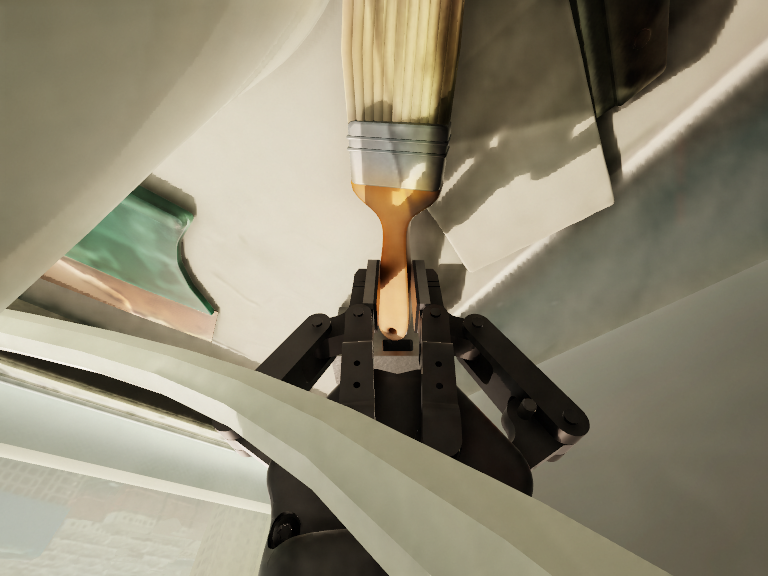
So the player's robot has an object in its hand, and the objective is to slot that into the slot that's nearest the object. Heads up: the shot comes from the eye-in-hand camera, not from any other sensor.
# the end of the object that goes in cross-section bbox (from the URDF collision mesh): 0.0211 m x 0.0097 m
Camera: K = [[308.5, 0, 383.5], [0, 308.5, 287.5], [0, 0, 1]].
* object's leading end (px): [394, 336]
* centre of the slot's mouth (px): [397, 345]
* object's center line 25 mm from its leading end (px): [394, 313]
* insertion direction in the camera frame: [0.02, 0.75, 0.66]
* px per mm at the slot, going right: 1.4
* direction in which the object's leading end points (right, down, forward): [0.02, 0.72, 0.69]
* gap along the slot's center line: 1 mm
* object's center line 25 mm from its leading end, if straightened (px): [394, 311]
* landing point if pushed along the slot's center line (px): [394, 337]
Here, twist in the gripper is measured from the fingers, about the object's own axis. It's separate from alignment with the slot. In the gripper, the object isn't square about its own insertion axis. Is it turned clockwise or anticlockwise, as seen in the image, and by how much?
clockwise, 14°
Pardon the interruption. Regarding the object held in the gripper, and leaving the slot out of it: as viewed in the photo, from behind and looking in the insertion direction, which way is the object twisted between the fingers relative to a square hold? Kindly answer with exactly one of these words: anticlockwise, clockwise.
clockwise
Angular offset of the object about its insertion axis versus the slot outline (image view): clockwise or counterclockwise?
clockwise
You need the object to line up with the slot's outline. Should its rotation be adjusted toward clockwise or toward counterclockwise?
It should be adjusted toward counterclockwise.
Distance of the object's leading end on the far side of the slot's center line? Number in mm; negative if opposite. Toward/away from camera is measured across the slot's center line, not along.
7
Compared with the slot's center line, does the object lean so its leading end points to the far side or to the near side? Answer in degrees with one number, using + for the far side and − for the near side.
3
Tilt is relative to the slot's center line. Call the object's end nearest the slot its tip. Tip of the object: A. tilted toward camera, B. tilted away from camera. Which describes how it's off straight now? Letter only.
B
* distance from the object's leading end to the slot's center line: 8 mm
